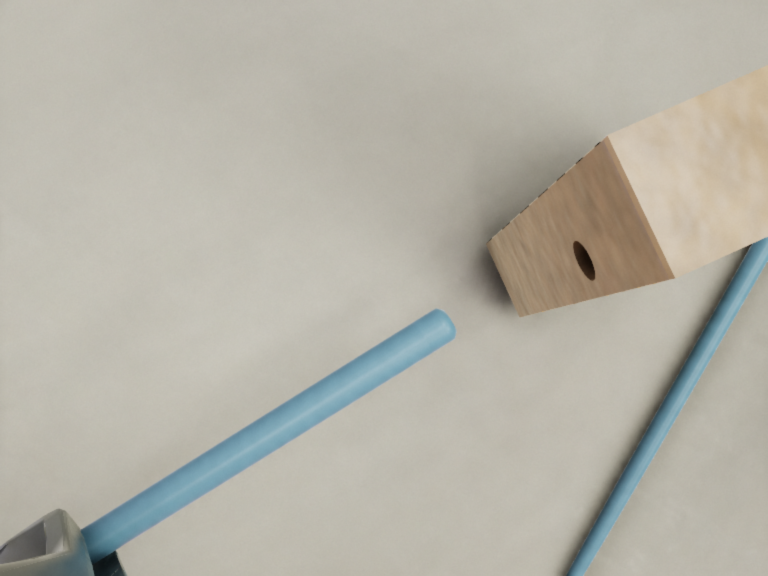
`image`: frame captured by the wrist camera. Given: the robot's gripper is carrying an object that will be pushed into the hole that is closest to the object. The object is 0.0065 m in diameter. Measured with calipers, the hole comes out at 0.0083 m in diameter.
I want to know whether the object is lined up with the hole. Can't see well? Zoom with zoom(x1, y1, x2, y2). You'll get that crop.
zoom(240, 80, 650, 490)
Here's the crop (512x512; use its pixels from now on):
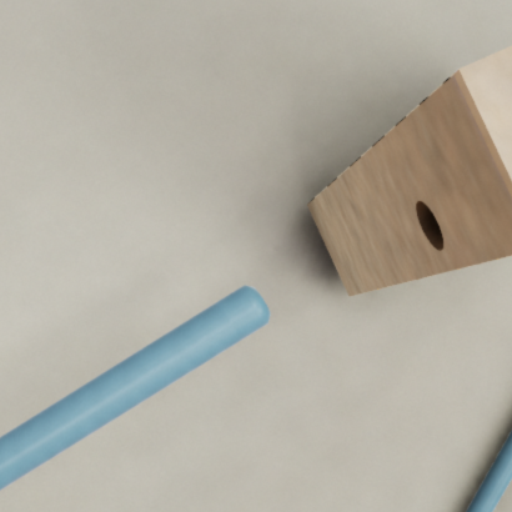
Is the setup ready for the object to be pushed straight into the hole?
Not yet. Swing the object's back end 8 degrees up in the image, pivoting on its leading end. Move the object 6.8 mm away from the camera. Then slide it straight in.
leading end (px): [261, 300]
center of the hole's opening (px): [429, 225]
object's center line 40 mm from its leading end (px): [23, 449]
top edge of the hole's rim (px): [418, 201]
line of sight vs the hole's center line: 73 degrees
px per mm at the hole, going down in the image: 6.5
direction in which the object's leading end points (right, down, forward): [0.85, -0.52, 0.09]
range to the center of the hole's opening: 15.8 cm
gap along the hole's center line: 29.3 mm
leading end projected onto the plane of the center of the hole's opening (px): [442, 219]
